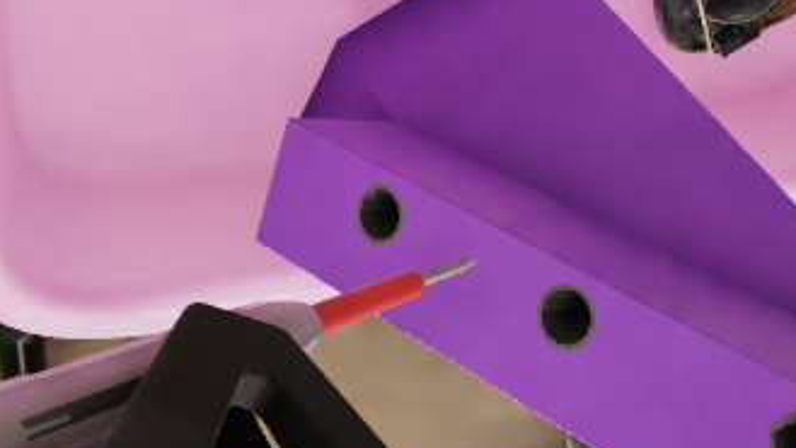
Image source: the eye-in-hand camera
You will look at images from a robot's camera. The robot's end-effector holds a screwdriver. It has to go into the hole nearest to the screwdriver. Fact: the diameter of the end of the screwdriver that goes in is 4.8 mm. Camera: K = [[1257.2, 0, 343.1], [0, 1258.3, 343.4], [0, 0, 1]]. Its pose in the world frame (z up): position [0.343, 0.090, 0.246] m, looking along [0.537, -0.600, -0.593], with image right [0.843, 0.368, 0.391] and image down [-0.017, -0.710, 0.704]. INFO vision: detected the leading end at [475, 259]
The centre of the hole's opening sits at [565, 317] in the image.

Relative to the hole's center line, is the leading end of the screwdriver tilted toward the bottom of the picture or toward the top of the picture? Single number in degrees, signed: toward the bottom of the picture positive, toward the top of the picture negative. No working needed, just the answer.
-8
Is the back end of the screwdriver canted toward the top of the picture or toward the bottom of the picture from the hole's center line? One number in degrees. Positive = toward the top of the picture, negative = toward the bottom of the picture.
-8
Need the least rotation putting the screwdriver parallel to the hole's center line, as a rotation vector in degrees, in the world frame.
[-1, -10, 0]
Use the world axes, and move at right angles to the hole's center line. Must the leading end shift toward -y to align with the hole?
yes
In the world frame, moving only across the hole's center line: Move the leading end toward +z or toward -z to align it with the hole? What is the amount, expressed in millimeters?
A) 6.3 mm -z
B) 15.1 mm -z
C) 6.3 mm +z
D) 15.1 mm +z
D
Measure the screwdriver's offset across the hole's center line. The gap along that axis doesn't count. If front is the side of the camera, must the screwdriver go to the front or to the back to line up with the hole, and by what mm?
To the front, 9.6 mm.
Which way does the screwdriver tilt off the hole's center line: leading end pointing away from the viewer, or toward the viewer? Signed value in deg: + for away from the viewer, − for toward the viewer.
7
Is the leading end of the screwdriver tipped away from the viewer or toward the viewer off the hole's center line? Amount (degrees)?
7° away
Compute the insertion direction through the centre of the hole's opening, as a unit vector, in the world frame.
[0.96, -0.13, -0.25]
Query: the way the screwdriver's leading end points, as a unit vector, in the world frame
[0.90, -0.12, -0.42]
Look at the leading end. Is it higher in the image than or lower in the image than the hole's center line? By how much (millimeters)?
12.3 mm higher
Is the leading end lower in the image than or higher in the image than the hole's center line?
higher
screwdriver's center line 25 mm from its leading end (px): [403, 286]
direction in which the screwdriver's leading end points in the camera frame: [0.55, -0.23, 0.80]
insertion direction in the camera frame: [0.66, -0.10, 0.74]
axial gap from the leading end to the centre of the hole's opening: 12.4 mm
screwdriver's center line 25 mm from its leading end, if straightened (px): [386, 267]
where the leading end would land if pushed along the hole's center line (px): [513, 256]
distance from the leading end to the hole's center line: 15.6 mm
